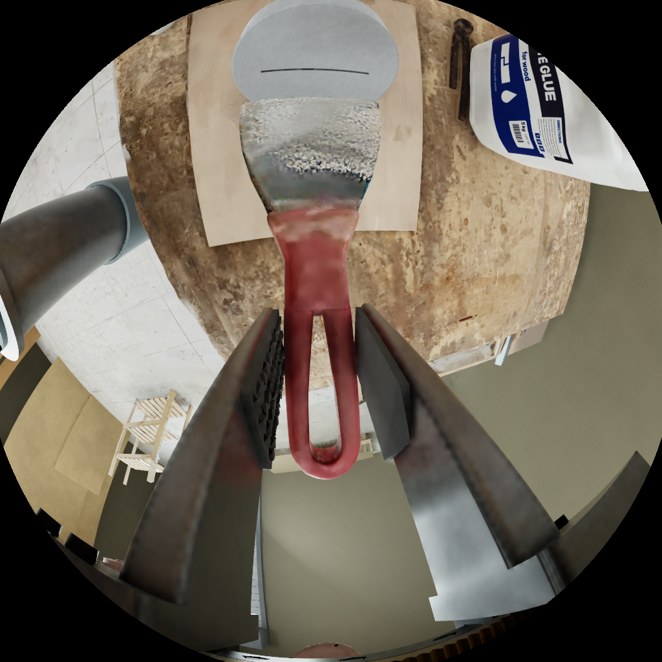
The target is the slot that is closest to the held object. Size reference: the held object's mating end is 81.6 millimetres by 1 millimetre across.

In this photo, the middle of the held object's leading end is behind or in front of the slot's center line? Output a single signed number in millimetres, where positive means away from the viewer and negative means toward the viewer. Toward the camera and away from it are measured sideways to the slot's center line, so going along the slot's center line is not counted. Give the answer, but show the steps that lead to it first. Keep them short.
Leading end at (310, 97), slot at (315, 69)
Gap along the axis ≈ 58.9 mm
Pushed straight in, it lands at (309, 56)
Its miss has a component of 13.3 px toward the viewer
Scale that way ≈ 0.95 px/mm
Offset = 13.3 / 0.95 = 14.0 mm
Answer: -14.0
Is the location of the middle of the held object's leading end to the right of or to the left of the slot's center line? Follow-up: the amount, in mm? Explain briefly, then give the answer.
Leading end at (310, 97), slot at (315, 69)
Gap along the axis ≈ 58.9 mm
Pushed straight in, it lands at (309, 56)
Its miss has a component of 5.6 px to the left
Scale that way ≈ 1.37 px/mm
Offset = 5.6 / 1.37 = 4.1 mm
Answer: left, 4.1 mm
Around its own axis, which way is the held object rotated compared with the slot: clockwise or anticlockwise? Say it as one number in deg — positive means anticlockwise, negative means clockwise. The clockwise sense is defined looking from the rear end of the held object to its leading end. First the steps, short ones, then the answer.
Across its leading end, its midline runs from (241, 103) to (378, 101)
Matched to the slot, that would run from (241, 102) to (377, 102)
So it's rolled about 1° anticlockwise
Answer: 1
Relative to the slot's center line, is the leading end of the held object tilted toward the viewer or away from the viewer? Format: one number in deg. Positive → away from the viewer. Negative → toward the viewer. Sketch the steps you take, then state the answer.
If it were straight, the held object would be seen about 38° from end-on
It's seen about 34° from end-on
Its rear end leans 38 - 34 = 4° toward the viewer, so its leading end points away from the viewer
Answer: 4
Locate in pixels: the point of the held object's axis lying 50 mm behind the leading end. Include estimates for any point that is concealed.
(311, 150)
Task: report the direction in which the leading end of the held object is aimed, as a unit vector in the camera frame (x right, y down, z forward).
[-0.05, -1.00, 0.00]
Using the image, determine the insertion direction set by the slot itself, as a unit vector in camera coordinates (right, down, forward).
[-0.05, -1.00, -0.07]
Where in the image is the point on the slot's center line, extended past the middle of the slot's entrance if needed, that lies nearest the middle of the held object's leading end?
(317, 112)
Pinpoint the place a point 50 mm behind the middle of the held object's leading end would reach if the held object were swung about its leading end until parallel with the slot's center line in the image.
(311, 155)
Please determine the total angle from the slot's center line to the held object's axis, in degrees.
4 deg
